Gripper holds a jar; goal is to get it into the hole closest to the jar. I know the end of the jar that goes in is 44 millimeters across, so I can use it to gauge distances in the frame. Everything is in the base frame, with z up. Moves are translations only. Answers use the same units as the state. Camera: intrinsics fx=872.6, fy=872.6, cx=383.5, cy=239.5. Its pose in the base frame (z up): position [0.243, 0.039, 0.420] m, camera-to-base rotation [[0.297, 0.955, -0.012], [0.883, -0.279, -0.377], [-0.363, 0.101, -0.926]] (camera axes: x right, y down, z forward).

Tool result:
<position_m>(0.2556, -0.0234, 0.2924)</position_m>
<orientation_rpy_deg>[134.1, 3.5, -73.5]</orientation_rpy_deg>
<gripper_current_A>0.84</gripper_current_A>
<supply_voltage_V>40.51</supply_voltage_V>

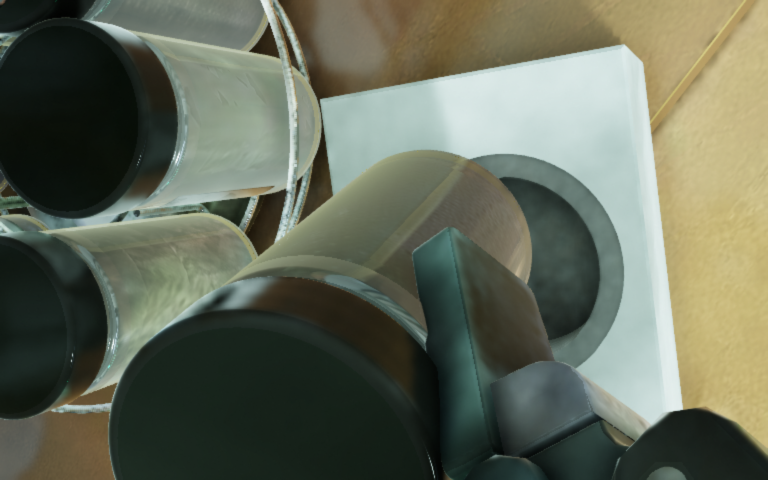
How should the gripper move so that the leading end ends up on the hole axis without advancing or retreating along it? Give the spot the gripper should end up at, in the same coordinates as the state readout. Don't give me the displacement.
(0.2673, -0.0186, 0.2924)
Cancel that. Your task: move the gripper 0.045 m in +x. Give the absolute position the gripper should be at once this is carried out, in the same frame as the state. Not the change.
(0.3006, -0.0234, 0.2924)
